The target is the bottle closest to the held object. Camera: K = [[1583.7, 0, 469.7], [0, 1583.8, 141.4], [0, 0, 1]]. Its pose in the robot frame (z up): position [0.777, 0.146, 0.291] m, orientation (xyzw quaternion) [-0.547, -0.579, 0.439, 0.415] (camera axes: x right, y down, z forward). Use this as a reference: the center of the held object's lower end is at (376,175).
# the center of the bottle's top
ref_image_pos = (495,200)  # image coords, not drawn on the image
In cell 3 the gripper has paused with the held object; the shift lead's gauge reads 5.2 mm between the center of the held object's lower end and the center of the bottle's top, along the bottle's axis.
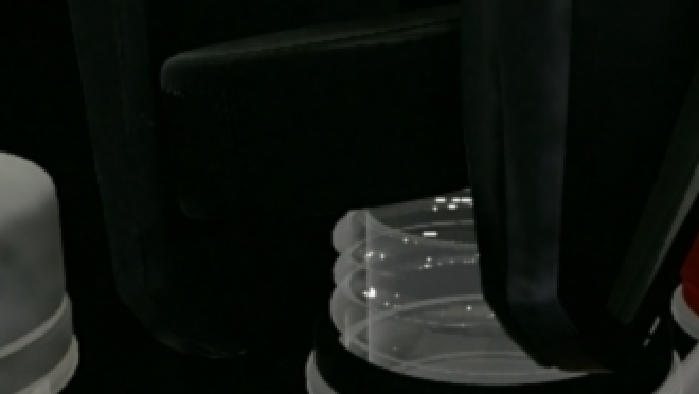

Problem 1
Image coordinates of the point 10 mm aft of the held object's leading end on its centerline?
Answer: (355,47)
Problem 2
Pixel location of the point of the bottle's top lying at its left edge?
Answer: (346,201)
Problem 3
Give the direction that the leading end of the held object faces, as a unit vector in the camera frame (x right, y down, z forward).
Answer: [0.15, 0.98, 0.13]
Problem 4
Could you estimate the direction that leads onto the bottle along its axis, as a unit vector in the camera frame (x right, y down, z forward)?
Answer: [0.00, 0.96, 0.27]
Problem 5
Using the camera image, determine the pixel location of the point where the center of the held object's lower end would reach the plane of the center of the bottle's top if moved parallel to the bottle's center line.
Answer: (377,238)
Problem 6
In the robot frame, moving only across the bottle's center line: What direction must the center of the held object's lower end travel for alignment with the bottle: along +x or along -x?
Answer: -x
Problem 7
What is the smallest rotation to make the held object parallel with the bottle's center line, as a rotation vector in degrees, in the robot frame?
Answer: [-9, 7, 0]
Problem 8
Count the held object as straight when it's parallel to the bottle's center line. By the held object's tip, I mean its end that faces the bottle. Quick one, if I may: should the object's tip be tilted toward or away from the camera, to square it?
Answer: Away
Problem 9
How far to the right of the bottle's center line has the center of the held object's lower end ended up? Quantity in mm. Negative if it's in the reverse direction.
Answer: -9.5
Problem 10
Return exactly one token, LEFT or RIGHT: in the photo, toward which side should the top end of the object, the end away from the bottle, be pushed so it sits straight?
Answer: RIGHT
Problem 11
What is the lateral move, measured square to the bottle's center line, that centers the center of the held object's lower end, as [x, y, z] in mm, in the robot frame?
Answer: [-10.4, 8.7, 0.0]
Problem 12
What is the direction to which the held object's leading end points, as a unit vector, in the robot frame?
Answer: [0.13, 0.16, -0.98]
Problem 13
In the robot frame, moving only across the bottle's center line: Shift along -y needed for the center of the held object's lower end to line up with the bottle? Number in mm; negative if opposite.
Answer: -8.7
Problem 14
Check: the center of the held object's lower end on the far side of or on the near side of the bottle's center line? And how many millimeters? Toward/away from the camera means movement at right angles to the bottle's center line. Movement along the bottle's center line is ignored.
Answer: near side, 9.7 mm
